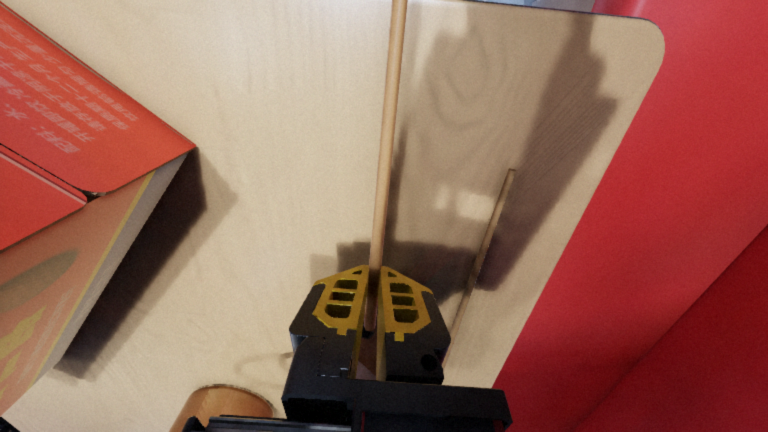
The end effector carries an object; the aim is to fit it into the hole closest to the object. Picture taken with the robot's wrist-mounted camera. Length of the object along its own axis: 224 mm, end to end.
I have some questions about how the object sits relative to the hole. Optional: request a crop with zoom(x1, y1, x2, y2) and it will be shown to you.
zoom(320, 260, 420, 360)
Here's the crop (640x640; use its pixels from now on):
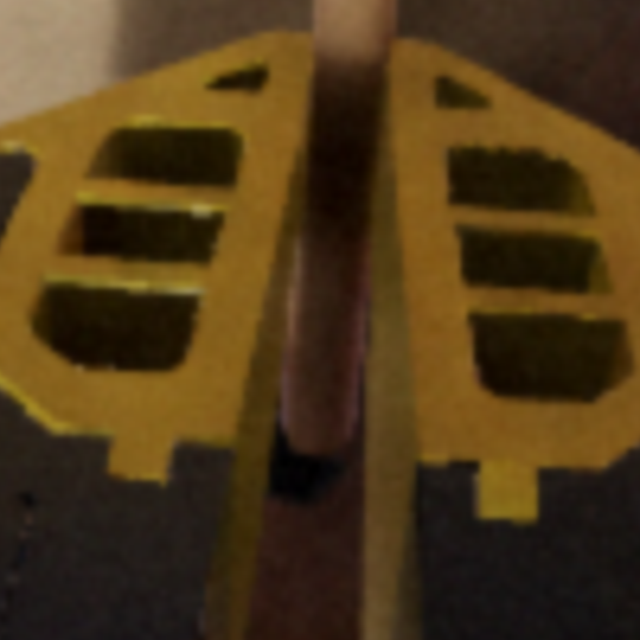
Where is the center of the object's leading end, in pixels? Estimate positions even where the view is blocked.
(317, 426)
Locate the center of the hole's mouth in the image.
(293, 460)
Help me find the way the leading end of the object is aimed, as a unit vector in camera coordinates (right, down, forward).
[-0.09, 0.85, 0.52]
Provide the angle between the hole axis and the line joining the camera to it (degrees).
36°
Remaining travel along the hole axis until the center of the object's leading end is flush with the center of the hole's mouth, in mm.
10.1 mm
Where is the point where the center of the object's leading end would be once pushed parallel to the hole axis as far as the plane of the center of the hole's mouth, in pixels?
(309, 487)
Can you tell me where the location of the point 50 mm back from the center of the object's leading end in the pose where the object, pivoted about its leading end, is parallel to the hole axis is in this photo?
(358, 63)
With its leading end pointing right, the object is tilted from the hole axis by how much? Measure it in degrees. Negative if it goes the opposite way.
1
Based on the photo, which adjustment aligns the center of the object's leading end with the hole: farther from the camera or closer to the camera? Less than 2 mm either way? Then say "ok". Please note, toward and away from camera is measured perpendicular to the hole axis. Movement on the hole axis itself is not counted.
Farther
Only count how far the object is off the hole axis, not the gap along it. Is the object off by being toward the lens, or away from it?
Toward the lens, 3.0 mm.
